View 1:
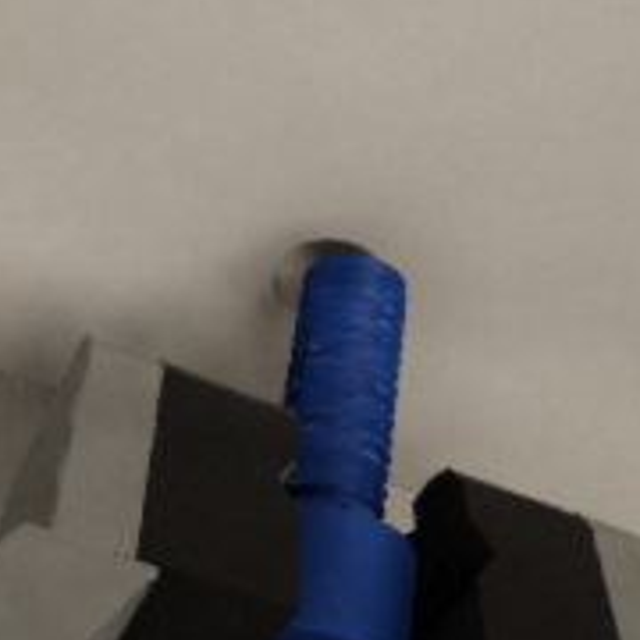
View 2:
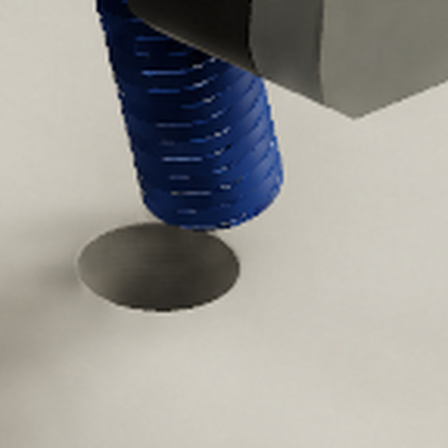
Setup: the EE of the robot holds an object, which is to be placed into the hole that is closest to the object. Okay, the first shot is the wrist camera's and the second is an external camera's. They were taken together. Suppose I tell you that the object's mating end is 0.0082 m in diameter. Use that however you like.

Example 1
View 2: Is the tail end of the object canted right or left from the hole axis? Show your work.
Leading end at [213, 188]
10 mm back along its center line: [183, 56]
If it were straight, that would be at [219, 39]
The difference has a component of 35.2 px left
At about 17.87 px/mm, that's 35.2 / 17.87 = 2.0 mm
Its tail end leans asin(2.0 / 10) = 12° that way, so its leading end points right
=> left
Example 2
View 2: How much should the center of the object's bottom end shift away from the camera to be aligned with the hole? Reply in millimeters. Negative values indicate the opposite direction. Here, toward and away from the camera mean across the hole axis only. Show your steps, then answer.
View 2: leading end at [213, 188], hole at [158, 265]
View 1: leading end at [355, 284], hole at [327, 281]
Let g be the gap along the axis, d the offset away from view 2's camera, and s the offset to the right in view 2
s ≈ 3.0 mm
In view 2 it looks 4.5 mm out along the axis: 0.83 g + 0.55 d = 4.5
In view 1 it looks 0.3 mm out along the axis: 0.71 g - 0.67 d - 0.2 s = 0.3
Solving: g = 3.7 mm, d = 2.6 mm
=> -2.6
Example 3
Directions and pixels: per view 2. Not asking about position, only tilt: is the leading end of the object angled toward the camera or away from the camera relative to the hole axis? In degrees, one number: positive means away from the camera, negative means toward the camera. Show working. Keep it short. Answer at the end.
If it were straight, the object would be seen about 57° from end-on
It's seen about 49° from end-on
Its tail end leans 57 - 49 = 8° toward the camera, so its leading end points away from the camera
=> 8
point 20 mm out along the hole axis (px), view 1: [332, 490]
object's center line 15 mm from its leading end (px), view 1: [331, 465]
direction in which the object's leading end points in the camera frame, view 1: [0.17, -0.74, 0.65]
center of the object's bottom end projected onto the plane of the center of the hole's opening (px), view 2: [211, 241]
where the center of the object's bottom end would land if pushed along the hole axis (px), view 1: [353, 251]
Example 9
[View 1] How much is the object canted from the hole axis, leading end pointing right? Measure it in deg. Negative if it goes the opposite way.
9
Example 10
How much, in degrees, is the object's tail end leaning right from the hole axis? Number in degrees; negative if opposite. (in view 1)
-9
